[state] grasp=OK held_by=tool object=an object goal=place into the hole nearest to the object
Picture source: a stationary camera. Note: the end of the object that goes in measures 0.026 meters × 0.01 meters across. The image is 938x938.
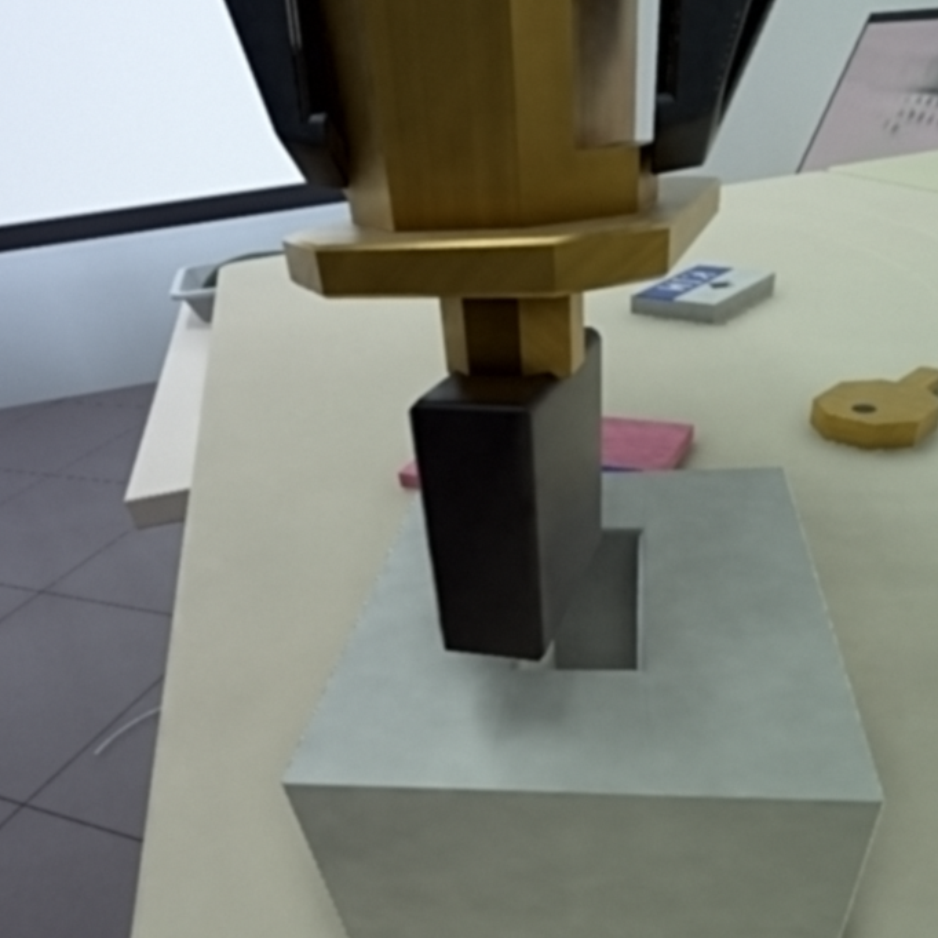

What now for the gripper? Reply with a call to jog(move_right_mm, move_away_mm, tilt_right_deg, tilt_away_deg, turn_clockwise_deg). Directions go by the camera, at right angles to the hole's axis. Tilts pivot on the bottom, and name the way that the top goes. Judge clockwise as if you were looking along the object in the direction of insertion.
jog(6.3, 13.8, -2, -4, -10)

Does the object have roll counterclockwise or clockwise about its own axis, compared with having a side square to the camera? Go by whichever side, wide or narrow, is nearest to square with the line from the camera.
Clockwise

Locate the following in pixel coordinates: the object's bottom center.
[529, 593]

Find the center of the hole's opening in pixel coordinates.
[585, 590]

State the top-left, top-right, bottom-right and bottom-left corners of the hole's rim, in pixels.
[541, 530], [642, 528], [642, 667], [514, 667]

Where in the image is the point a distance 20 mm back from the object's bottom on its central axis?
[517, 394]

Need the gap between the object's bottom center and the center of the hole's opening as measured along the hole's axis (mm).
9.4

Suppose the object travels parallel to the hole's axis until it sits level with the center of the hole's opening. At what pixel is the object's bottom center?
[536, 663]
